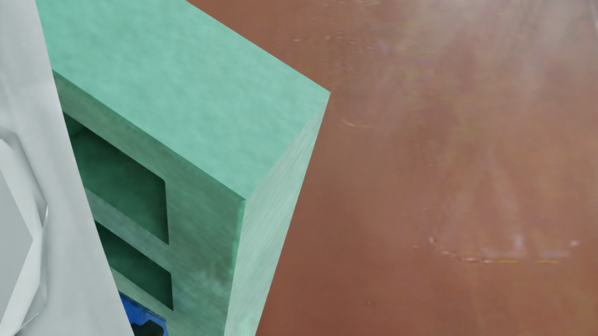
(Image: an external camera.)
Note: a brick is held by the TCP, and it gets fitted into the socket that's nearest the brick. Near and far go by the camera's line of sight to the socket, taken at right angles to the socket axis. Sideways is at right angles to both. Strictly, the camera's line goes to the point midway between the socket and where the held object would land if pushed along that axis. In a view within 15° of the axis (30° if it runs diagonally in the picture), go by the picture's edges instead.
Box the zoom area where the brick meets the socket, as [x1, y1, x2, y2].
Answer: [10, 106, 240, 336]
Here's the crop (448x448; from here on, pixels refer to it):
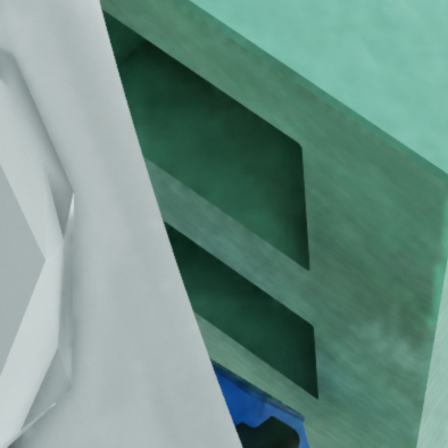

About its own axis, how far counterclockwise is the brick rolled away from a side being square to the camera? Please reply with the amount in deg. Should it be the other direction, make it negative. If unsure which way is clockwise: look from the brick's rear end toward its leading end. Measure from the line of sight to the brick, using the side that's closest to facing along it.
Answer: 20

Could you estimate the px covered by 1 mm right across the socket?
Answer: 6.8

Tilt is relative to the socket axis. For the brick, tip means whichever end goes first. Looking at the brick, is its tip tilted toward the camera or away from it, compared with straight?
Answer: toward

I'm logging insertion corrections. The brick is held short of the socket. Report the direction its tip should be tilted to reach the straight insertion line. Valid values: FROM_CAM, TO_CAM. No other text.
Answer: FROM_CAM

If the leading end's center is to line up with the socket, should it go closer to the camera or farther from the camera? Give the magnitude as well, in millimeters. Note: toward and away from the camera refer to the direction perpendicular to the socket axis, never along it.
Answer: Farther, 3.4 mm

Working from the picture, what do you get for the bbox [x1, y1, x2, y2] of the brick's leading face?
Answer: [101, 295, 314, 422]

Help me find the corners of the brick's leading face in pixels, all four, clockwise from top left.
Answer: (101, 295), (168, 332), (314, 422), (264, 395)

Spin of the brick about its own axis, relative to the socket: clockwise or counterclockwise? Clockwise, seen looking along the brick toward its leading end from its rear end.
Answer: Counterclockwise

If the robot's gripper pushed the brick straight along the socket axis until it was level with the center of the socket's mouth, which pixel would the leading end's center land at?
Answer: (250, 316)

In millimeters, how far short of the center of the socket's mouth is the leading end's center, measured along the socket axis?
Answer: 8.5 mm

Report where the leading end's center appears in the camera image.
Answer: (212, 361)

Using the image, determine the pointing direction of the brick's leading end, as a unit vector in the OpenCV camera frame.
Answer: [0.50, -0.83, 0.23]

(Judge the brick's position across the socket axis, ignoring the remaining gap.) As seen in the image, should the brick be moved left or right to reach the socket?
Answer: Left

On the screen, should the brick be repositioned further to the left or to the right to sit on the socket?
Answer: It should be repositioned further to the left.

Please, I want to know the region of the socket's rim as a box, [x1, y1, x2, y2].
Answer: [100, 176, 318, 400]

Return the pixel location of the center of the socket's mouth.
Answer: (216, 295)

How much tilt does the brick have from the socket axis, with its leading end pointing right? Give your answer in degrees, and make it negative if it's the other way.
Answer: -7

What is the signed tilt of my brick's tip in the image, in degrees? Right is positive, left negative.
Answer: -7°

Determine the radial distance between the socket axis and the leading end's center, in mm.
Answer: 6.7 mm
